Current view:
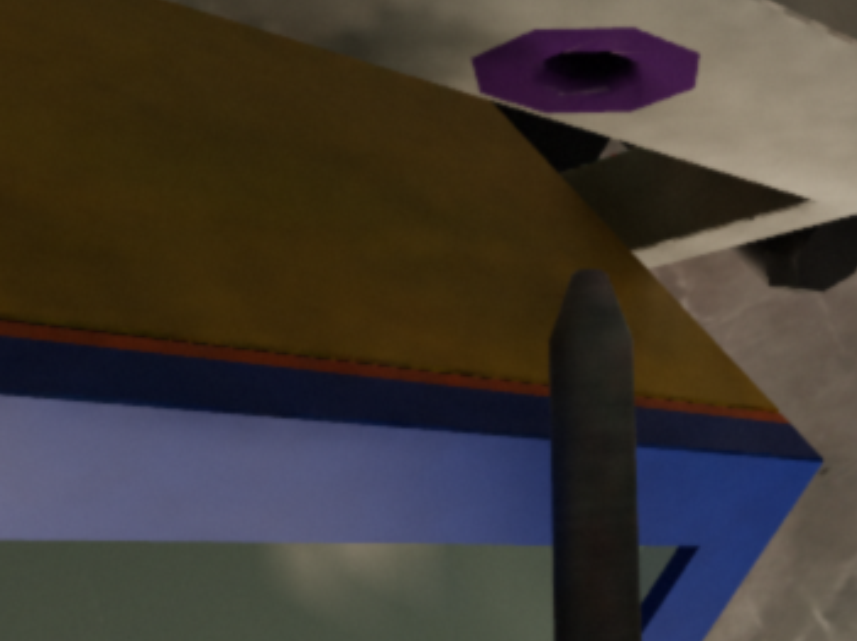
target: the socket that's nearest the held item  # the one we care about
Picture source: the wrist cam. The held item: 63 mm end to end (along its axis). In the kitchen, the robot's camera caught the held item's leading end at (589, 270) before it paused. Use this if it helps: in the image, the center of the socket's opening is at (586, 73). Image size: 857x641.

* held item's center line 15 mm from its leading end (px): (594, 483)
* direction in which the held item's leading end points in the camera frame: [-0.03, -0.98, 0.17]
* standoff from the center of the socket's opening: 16.0 mm
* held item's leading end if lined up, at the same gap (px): (590, 276)
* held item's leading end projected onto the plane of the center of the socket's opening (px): (585, 64)
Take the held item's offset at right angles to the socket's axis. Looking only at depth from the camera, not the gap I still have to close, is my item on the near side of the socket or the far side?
It's on the near side.
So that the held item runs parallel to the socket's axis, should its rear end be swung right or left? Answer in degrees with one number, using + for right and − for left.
0
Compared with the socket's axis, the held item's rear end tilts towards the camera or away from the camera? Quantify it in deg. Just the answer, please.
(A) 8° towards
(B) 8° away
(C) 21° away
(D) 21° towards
B
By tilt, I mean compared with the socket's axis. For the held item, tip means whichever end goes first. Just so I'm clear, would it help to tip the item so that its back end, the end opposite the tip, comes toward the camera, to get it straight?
Yes
